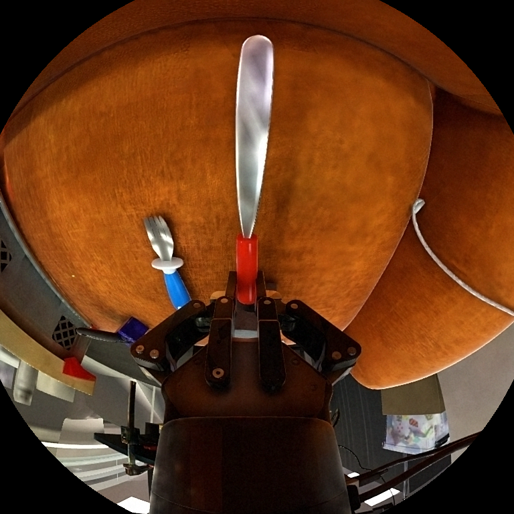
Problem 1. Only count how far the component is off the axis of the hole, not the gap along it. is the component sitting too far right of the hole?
no
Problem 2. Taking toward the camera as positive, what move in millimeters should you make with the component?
4.4 mm
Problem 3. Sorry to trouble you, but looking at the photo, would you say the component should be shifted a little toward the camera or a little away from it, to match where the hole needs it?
toward
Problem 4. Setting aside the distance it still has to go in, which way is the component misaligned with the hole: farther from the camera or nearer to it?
Farther
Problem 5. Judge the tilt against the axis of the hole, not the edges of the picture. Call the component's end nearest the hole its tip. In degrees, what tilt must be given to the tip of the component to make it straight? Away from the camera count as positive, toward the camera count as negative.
+2.2°
